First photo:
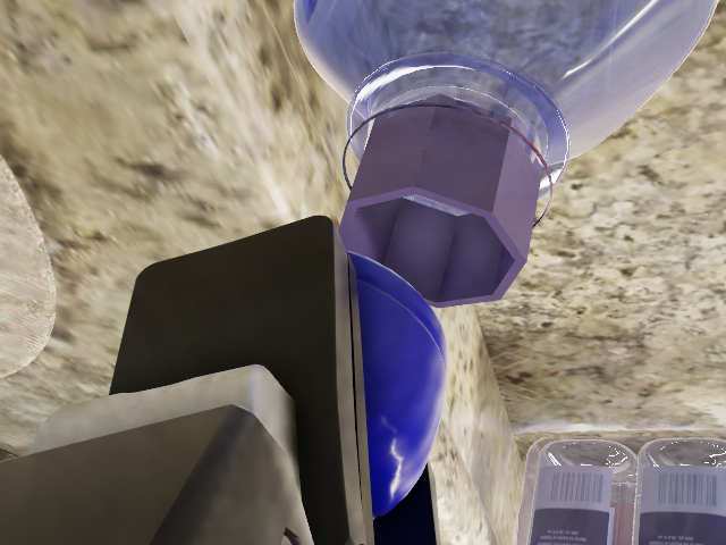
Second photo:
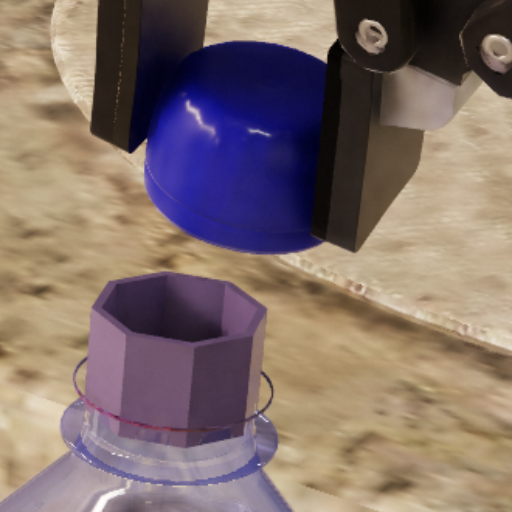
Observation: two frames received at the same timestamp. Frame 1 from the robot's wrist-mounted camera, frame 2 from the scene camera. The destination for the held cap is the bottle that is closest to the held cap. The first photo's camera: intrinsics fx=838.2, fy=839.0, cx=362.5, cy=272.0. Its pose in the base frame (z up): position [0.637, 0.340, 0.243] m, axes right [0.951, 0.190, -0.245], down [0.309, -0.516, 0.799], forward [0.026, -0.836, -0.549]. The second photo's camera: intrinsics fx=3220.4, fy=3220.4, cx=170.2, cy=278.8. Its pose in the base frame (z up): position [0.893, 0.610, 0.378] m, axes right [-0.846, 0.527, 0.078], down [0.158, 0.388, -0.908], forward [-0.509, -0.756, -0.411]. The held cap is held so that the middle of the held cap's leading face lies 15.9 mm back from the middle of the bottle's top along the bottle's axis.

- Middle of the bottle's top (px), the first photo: (426, 252)
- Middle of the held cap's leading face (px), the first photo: (324, 329)
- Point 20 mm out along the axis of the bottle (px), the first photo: (393, 381)
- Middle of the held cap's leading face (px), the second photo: (244, 200)
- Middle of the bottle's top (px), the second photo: (180, 308)
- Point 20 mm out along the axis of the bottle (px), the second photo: (190, 184)
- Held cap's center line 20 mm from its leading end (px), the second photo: (269, 85)
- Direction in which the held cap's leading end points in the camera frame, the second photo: [-0.17, 0.82, 0.54]
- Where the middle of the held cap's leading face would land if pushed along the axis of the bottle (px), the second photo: (235, 297)
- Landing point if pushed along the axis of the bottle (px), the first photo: (356, 230)
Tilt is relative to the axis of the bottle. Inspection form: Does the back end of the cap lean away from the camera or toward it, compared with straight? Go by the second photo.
The back end leans 9° toward the camera.
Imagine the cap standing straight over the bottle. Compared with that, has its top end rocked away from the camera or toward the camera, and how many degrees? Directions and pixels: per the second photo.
Toward the camera, 9 degrees.
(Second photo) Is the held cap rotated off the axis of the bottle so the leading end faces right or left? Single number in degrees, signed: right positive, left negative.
-6
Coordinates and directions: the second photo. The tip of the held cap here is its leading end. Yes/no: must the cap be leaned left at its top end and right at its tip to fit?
yes
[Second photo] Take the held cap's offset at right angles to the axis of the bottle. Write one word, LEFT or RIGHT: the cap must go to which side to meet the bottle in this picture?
LEFT
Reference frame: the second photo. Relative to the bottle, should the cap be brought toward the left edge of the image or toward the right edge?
It should be brought toward the left edge.
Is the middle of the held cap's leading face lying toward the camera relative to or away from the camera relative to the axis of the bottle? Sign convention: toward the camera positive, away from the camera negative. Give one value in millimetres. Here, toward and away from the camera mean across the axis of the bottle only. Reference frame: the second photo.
-5.8
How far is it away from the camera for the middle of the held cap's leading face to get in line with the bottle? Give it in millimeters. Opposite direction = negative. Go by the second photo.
-5.8
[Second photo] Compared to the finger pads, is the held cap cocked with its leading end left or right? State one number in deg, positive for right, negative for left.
0
